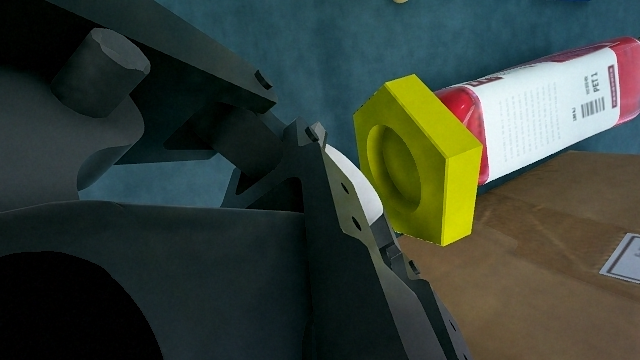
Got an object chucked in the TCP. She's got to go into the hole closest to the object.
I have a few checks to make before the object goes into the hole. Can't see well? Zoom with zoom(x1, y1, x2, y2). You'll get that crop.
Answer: zoom(230, 50, 450, 270)
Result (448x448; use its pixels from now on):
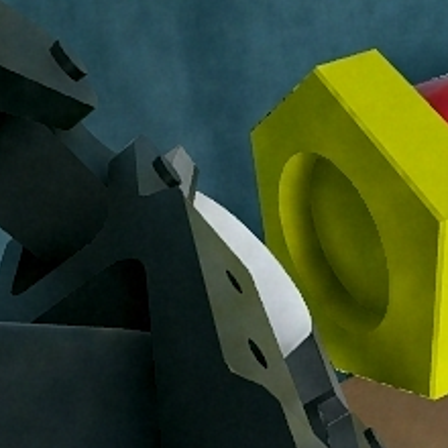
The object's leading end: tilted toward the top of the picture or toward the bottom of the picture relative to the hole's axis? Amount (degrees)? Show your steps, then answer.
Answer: Leading end at (238, 264)
10 mm back along its center line: (204, 295)
If it were straight, that would be at (195, 280)
The difference has a component of 17.1 px toward the bottom of the picture
At about 4.77 px/mm, that's 17.1 / 4.77 = 3.6 mm
Its tail end leans asin(3.6 / 10) = 21° that way, so its leading end points toward the top of the picture
=> up, 21°
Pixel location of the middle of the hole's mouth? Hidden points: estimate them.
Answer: (326, 244)
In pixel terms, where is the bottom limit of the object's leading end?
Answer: (301, 336)
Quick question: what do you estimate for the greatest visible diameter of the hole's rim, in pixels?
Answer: 193 px
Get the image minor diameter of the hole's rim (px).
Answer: 90 px
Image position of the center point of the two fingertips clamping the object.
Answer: (212, 269)
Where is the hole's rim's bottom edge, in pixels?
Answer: (361, 333)
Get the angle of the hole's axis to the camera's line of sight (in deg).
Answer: 64°
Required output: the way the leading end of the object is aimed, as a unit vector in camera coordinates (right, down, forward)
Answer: [0.73, -0.65, 0.20]
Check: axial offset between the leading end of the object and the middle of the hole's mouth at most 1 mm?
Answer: no
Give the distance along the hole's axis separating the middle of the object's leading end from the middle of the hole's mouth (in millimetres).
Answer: 20.6 mm
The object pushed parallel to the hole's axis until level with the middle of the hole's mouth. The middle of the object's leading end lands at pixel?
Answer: (321, 233)
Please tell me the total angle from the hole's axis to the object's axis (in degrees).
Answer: 21°
